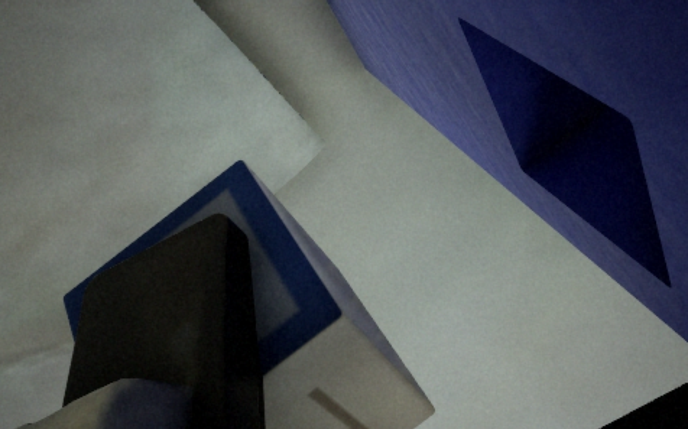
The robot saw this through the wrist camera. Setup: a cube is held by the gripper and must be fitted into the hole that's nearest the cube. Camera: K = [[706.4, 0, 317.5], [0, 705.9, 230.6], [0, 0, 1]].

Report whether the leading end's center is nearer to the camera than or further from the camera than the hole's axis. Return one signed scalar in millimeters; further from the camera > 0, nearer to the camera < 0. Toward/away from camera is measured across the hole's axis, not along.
0
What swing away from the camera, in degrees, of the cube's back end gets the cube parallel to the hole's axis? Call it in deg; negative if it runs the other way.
-1
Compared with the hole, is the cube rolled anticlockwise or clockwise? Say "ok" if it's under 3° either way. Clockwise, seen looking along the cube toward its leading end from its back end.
Clockwise
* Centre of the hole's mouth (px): [563, 151]
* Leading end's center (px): [340, 285]
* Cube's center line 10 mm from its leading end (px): [279, 331]
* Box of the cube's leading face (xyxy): [240, 155, 439, 413]
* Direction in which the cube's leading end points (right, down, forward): [0.79, -0.61, -0.04]
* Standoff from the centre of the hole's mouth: 33 mm
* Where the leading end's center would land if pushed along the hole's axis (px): [544, 130]
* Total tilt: 1°
